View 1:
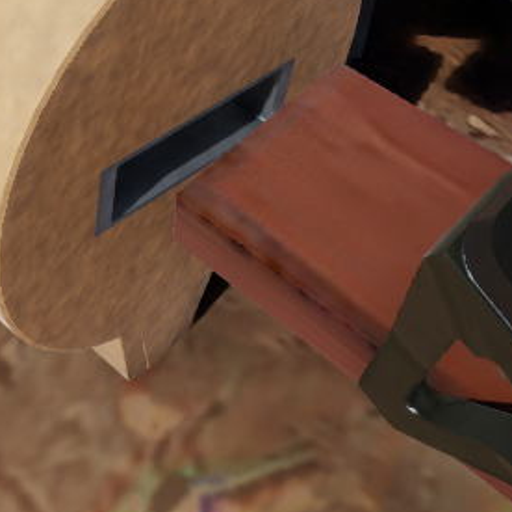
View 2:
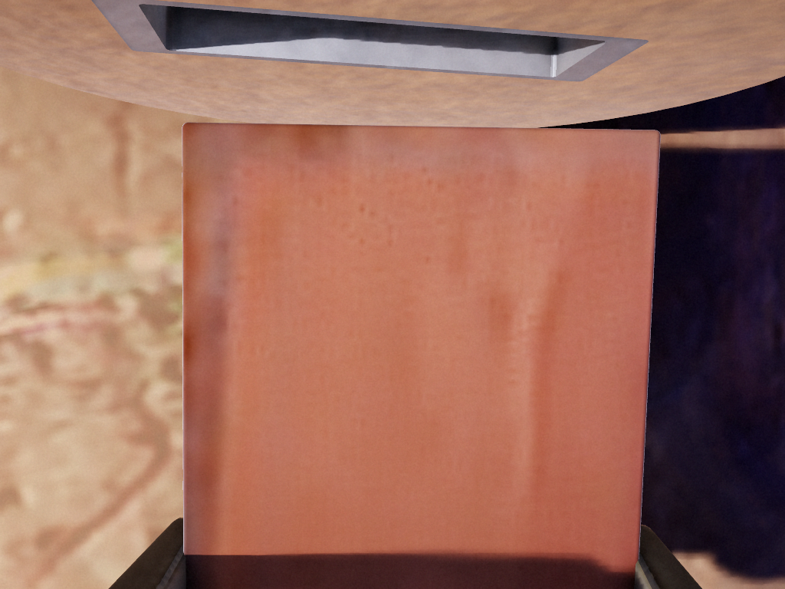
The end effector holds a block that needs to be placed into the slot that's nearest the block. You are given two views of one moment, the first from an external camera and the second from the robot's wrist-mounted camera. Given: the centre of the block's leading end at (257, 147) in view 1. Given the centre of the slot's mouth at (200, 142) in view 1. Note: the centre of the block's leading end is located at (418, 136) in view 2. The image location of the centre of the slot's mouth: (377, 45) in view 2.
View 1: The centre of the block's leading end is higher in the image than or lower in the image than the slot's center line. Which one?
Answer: Higher
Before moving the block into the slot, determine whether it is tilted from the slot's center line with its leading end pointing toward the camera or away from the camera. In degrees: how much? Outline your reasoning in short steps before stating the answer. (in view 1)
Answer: If it were straight, the block would be seen about 67° from end-on
It's seen about 67° from end-on
Its back end leans 67 - 67 = 0°
So: 0°
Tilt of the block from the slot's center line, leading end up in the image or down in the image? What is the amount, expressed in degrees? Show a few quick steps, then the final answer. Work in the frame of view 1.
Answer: Leading end at (257, 147)
30 mm back along its center line: (354, 213)
If it were straight, that would be at (354, 212)
The difference has a component of 0.6 px down in the image
At about 4.28 px/mm, that's 0.6 / 4.28 = 0.1 mm
Its back end leans asin(0.1 / 30) = 0° that way
So: 0°
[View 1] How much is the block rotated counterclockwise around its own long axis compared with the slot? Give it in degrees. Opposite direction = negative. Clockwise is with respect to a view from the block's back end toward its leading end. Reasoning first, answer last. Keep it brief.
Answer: Across its leading end, its midline runs from (173, 218) to (333, 85)
Matched to the slot, that would run from (174, 202) to (329, 100)
So it's rolled about 10° counterclockwise
So: 10
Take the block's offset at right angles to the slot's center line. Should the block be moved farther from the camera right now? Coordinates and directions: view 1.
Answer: No
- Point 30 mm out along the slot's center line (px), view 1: (291, 205)
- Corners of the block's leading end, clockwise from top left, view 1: (173, 194), (339, 59), (328, 109), (172, 240)
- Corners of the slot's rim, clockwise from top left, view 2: (137, 3), (608, 41), (555, 77), (166, 50)
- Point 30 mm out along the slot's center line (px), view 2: (372, 251)
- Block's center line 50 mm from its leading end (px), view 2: (410, 479)
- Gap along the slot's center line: 13.6 mm
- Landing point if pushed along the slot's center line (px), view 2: (421, 39)
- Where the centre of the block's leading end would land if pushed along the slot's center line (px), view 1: (217, 121)
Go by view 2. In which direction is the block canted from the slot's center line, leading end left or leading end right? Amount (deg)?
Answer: 0°
